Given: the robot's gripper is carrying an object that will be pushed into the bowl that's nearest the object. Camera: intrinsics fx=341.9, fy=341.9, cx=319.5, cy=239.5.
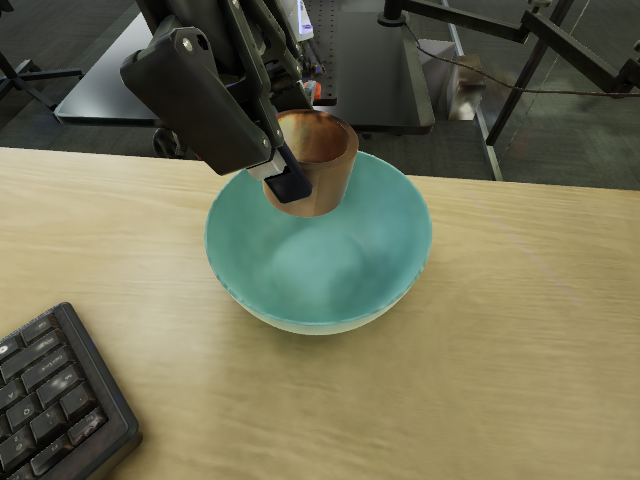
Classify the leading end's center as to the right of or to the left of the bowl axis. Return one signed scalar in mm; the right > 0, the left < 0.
-10
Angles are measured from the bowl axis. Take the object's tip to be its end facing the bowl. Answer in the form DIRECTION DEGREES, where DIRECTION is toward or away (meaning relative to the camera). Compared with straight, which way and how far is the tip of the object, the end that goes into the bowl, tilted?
toward 2
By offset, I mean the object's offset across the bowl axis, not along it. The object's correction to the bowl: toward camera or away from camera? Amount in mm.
Toward camera, 9 mm.
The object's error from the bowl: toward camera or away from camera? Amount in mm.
Away from camera, 9 mm.
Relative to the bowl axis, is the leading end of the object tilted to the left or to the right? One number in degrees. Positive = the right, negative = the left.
-6
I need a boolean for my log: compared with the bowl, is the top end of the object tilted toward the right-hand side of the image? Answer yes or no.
yes
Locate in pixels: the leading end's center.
(304, 188)
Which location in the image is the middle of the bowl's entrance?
(319, 218)
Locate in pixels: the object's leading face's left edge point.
(263, 186)
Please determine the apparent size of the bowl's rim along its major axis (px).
222
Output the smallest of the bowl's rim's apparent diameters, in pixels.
175
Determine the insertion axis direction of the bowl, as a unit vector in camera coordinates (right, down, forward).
[0.00, 0.59, 0.81]
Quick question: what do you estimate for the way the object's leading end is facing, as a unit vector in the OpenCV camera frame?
[-0.10, 0.62, 0.78]
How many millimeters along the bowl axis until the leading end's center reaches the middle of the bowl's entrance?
22 mm
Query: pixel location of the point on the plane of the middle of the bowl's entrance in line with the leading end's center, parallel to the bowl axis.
(305, 209)
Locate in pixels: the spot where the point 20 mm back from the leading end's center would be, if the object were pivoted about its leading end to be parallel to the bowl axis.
(303, 167)
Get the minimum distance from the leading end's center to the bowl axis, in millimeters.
14
